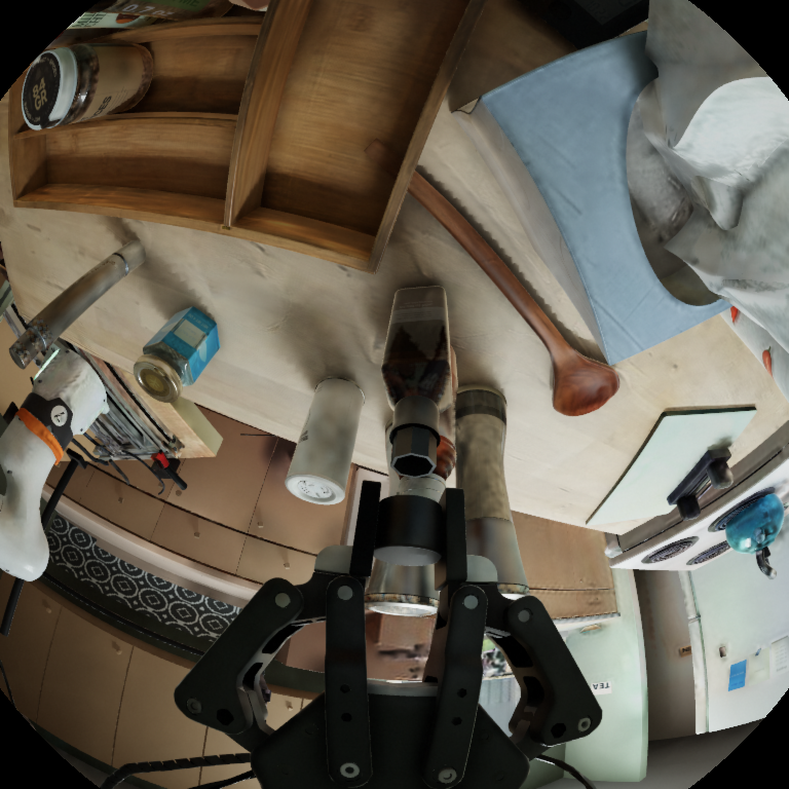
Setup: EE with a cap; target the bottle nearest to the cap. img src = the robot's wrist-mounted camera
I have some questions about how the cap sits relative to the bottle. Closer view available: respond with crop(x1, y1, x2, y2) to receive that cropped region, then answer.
crop(350, 390, 590, 630)
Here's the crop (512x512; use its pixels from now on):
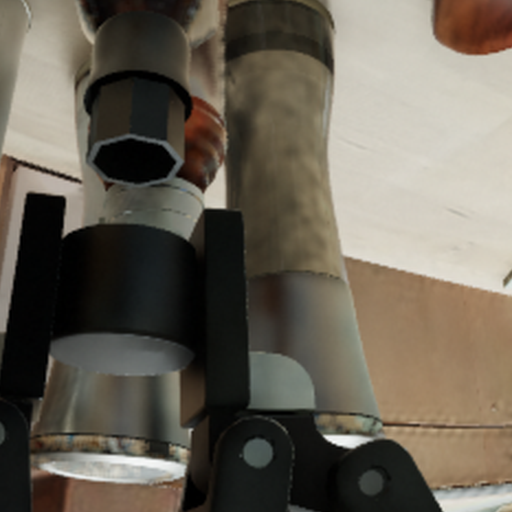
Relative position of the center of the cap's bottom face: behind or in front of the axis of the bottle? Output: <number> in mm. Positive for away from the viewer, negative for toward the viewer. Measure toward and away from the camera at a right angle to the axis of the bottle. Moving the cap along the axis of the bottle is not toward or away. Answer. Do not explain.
-12
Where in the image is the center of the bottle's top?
(134, 162)
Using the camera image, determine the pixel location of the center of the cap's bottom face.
(127, 254)
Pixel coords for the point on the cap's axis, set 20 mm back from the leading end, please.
(120, 355)
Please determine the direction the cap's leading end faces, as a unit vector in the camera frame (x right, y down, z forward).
[0.09, -0.72, 0.69]
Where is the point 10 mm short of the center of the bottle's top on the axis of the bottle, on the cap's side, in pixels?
(131, 201)
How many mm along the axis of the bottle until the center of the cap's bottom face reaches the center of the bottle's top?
28 mm
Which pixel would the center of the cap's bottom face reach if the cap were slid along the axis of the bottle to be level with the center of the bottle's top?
(136, 131)
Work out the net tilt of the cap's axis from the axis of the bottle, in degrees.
0.9°
